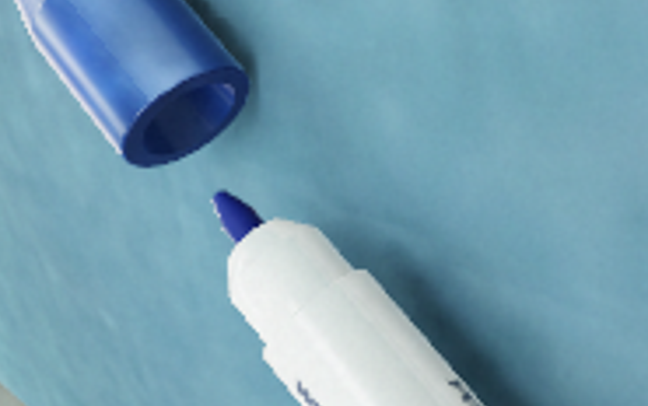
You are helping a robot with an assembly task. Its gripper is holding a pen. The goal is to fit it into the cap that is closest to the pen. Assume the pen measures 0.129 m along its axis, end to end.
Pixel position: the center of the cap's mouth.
(190, 119)
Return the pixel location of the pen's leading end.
(218, 195)
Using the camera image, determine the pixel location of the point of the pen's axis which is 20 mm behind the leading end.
(316, 312)
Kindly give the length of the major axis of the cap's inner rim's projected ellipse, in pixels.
106
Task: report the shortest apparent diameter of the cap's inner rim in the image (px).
48
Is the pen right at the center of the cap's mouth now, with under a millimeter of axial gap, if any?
No
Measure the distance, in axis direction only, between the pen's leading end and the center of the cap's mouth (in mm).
12
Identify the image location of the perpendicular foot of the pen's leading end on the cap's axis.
(242, 184)
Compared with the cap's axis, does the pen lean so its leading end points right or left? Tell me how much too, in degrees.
1° left
